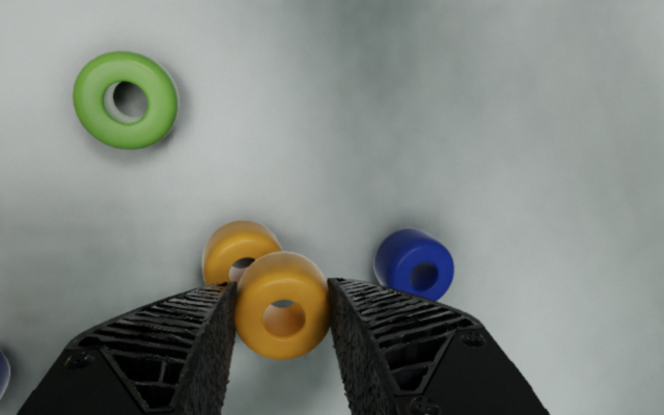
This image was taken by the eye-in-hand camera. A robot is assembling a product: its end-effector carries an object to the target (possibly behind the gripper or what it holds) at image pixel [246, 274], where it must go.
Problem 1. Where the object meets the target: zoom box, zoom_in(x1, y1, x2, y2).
zoom_in(150, 150, 390, 390)
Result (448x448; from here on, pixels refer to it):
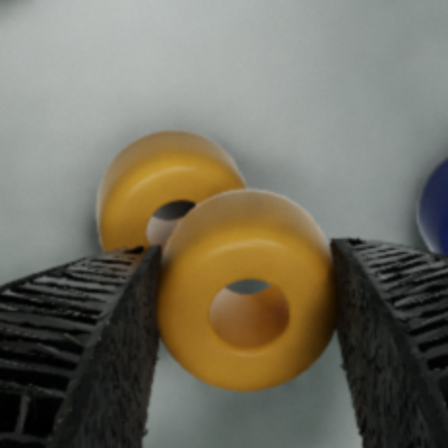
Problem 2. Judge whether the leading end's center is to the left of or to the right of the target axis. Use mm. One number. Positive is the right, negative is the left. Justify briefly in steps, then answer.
Leading end at [247, 261], target at [180, 232]
Gap along the axis ≈ 11.7 mm
Pushed straight on, it lands at [235, 232]
Its miss has a component of 52.6 px to the right
Scale that way ≈ 5.71 px/mm
Offset = 52.6 / 5.71 = 9.2 mm
=> 9.2
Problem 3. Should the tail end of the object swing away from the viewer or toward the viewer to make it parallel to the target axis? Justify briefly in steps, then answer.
Leading end at [247, 261]
10 mm back along its center line: [248, 288]
If it were straight, that would be at [258, 289]
The difference has a component of 3.8 px toward the viewer
At about 5.61 px/mm, that's 3.8 / 5.61 = 0.7 mm
Its tail end leans asin(0.7 / 10) = 4° that way, so its leading end points away from the viewer
=> away
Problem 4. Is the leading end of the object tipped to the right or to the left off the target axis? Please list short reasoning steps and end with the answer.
Leading end at [247, 261]
10 mm back along its center line: [248, 288]
If it were straight, that would be at [258, 289]
The difference has a component of 9.5 px to the left
At about 6.45 px/mm, that's 9.5 / 6.45 = 1.5 mm
Its tail end leans asin(1.5 / 10) = 9° that way, so its leading end points to the right
=> right
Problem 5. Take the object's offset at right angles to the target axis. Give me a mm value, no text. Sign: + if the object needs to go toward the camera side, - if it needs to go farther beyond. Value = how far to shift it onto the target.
3.6
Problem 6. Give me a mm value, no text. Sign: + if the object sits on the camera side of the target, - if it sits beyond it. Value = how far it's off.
-3.6
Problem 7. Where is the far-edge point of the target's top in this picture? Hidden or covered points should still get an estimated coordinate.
[201, 294]
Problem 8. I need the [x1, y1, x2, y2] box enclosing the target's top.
[104, 162, 252, 298]
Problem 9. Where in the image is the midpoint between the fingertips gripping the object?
[247, 267]
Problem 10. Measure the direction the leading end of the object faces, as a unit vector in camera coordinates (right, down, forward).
[-0.12, -0.26, 0.96]
